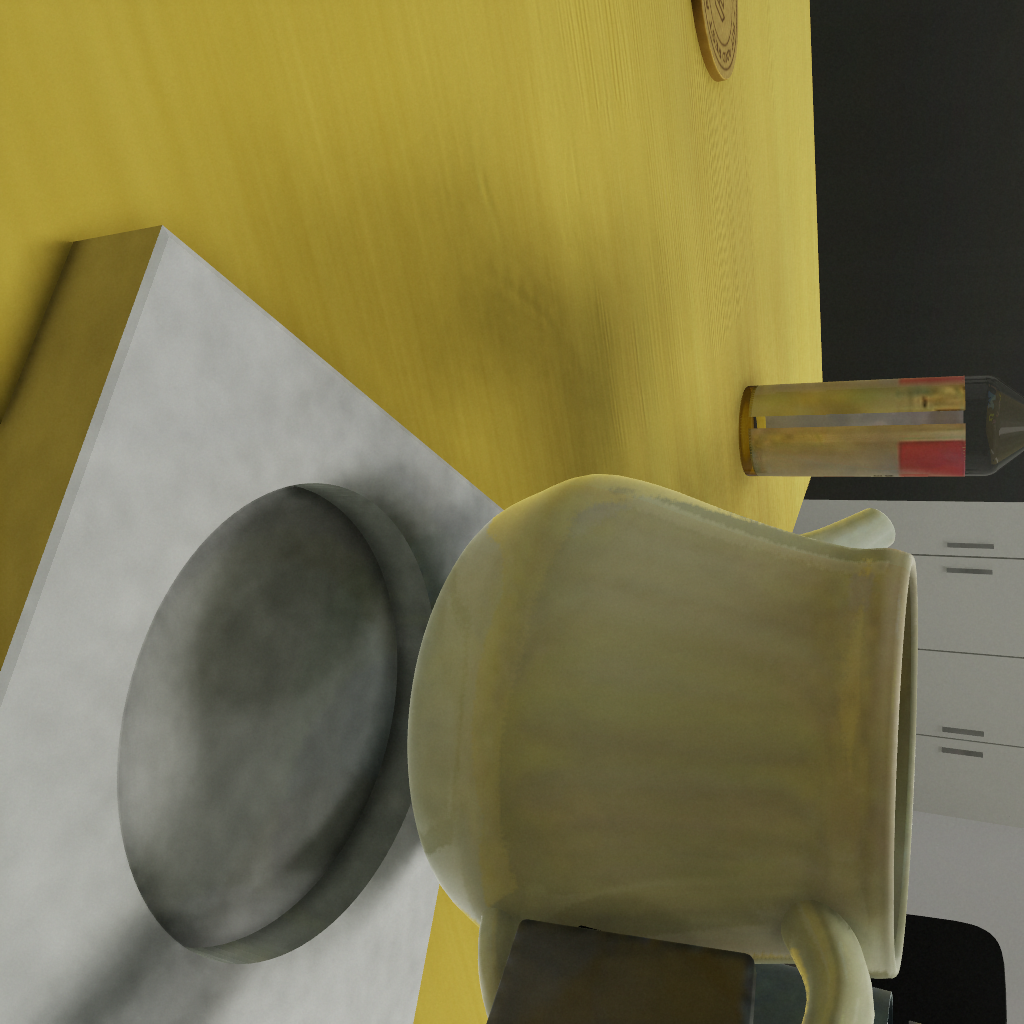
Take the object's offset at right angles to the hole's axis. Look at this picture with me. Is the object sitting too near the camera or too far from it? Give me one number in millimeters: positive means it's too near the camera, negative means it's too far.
-21.6 mm

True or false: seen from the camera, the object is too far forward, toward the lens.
False

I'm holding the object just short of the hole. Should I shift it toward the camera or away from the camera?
I should shift it toward the camera.

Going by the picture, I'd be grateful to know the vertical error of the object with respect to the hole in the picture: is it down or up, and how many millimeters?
Up, 7.6 mm
